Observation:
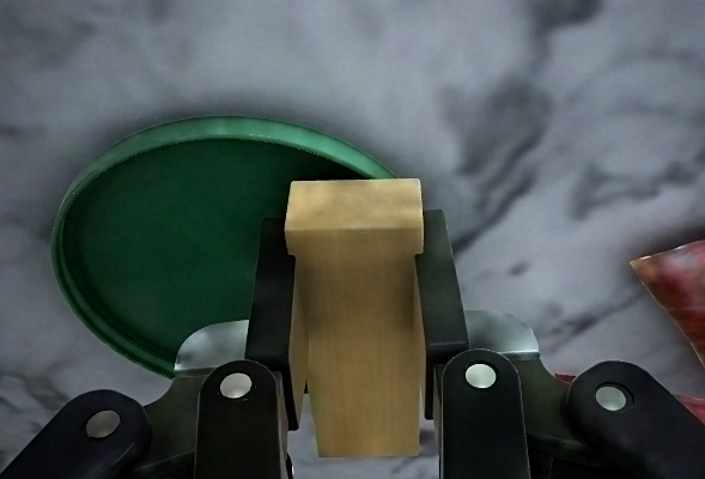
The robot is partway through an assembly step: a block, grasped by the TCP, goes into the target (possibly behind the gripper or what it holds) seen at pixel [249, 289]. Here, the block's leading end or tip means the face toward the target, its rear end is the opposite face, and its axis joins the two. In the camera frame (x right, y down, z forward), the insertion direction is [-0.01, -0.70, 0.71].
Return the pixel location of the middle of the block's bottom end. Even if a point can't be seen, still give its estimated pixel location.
(363, 310)
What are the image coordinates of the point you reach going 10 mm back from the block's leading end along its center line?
(362, 344)
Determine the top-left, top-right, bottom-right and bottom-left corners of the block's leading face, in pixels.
(290, 179), (420, 176), (416, 407), (321, 409)
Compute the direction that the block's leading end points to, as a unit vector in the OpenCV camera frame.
[0.00, -0.67, 0.74]
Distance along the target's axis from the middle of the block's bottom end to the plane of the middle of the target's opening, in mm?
2.8 mm
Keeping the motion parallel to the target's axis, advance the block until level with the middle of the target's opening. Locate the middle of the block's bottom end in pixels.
(363, 301)
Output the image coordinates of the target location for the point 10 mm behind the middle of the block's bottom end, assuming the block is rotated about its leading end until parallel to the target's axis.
(362, 346)
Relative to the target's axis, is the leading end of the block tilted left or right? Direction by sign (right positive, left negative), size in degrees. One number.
1
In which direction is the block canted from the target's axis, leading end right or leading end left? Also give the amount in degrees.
right, 1 degree
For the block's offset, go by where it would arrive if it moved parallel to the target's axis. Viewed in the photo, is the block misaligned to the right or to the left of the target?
Right
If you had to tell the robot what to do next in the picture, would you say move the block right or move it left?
I'd say move it left.
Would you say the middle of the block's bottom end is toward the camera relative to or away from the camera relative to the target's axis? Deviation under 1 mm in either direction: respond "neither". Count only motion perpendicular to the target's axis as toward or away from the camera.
away
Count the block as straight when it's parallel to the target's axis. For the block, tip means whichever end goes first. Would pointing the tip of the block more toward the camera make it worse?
No
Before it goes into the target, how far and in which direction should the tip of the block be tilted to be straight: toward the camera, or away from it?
2° toward the camera
